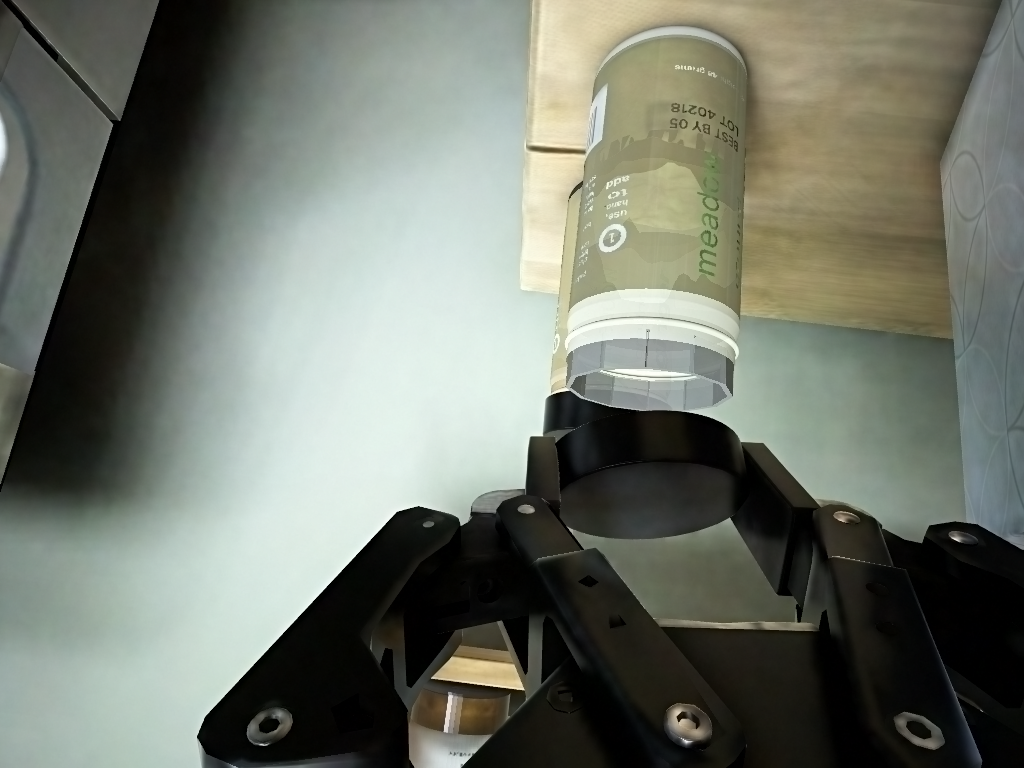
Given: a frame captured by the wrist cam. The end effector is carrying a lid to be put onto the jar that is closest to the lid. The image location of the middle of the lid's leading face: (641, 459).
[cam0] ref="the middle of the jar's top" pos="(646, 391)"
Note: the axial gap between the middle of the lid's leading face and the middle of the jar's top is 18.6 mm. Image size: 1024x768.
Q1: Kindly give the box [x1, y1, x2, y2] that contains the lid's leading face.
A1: [547, 409, 740, 498]
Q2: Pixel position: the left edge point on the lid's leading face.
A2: (547, 465)
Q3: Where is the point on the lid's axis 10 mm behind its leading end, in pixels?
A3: (646, 494)
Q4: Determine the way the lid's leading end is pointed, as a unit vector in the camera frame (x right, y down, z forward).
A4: [0.01, -0.82, 0.57]
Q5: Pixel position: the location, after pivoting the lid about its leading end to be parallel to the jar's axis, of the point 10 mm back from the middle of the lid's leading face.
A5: (639, 497)
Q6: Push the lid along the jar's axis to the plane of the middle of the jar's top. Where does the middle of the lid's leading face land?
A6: (646, 392)
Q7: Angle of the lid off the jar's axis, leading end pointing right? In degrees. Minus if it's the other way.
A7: -9.6
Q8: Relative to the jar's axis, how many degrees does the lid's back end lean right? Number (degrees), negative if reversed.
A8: +9.6
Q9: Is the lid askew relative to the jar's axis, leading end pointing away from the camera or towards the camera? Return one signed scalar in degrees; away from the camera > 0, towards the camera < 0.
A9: +18.0
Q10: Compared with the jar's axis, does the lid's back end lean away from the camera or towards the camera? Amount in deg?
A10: 18.0° towards
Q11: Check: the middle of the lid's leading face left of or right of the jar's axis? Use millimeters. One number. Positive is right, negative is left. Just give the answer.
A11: 0.0
